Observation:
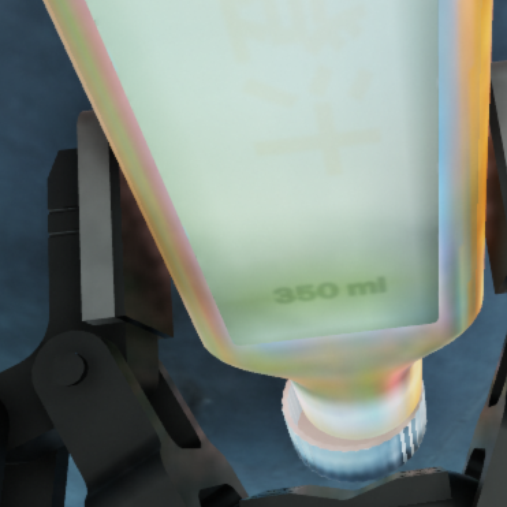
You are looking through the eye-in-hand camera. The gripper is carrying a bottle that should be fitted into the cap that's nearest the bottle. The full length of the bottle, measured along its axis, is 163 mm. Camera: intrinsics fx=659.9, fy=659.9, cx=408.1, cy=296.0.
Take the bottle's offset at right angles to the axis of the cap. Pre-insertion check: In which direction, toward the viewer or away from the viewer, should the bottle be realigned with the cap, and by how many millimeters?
Away from the viewer, 5.5 mm
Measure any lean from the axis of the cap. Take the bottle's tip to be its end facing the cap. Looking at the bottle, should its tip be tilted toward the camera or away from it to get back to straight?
toward
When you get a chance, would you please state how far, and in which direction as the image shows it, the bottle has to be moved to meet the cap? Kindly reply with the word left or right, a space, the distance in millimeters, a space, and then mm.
left 2.4 mm
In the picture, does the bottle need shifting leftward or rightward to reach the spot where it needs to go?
It needs shifting leftward.
